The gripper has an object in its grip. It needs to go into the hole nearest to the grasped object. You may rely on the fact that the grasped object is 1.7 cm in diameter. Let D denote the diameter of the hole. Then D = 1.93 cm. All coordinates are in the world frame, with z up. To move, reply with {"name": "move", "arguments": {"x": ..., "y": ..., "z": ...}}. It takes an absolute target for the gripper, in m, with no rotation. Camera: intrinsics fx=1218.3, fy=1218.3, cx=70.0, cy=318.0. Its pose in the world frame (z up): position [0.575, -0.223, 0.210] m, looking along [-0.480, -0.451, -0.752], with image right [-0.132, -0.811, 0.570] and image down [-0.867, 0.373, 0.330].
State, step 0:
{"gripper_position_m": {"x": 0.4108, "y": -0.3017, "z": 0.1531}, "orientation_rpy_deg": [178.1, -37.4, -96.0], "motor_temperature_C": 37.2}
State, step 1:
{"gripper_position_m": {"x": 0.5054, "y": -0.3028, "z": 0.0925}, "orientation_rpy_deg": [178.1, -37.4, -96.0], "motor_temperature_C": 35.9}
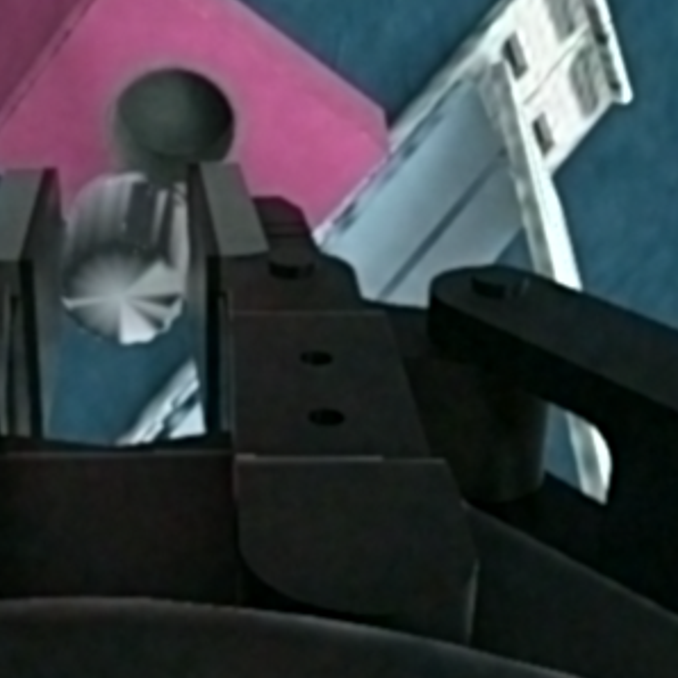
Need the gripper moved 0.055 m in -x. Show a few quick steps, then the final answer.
Now at {"x": 0.5054, "y": -0.3028, "z": 0.0925}
Move by {"x": -0.0550, "y": 0.0000, "z": 0.0000}
x: 0.5054 - 0.0550 = 0.4504
y: -0.3028 + 0.0000 = -0.3028
z: 0.0925 + 0.0000 = 0.0925
=> {"name": "move", "arguments": {"x": 0.4504, "y": -0.3028, "z": 0.0925}}

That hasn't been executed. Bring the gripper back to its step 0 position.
{"name": "move", "arguments": {"x": 0.4108, "y": -0.3017, "z": 0.1531}}
